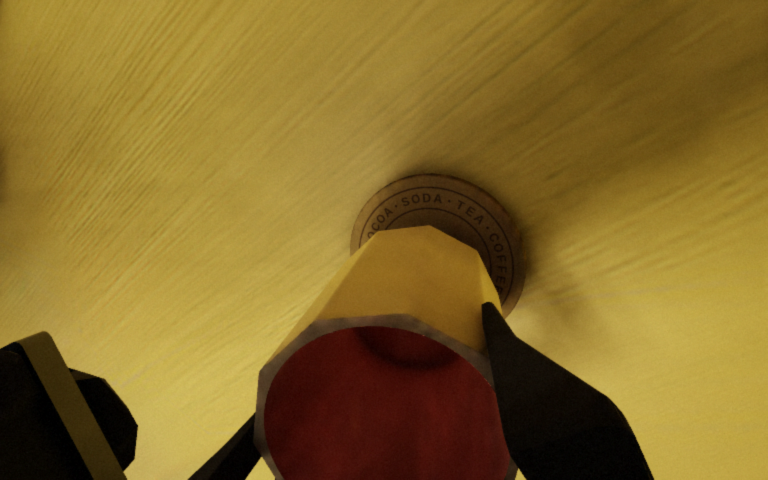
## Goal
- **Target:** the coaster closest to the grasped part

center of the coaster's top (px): (431, 264)
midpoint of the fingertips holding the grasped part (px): (386, 358)
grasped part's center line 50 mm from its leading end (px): (403, 350)
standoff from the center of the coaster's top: 24 mm
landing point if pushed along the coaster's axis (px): (427, 281)
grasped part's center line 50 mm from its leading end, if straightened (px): (381, 356)
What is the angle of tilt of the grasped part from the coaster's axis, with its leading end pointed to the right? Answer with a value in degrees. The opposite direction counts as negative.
-11
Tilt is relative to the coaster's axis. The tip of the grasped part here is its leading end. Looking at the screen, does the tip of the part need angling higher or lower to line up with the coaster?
Higher
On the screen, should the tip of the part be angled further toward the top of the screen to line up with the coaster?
Yes
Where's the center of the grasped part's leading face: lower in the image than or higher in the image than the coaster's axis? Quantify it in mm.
lower, 11 mm
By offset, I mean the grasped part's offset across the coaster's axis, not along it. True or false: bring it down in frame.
False
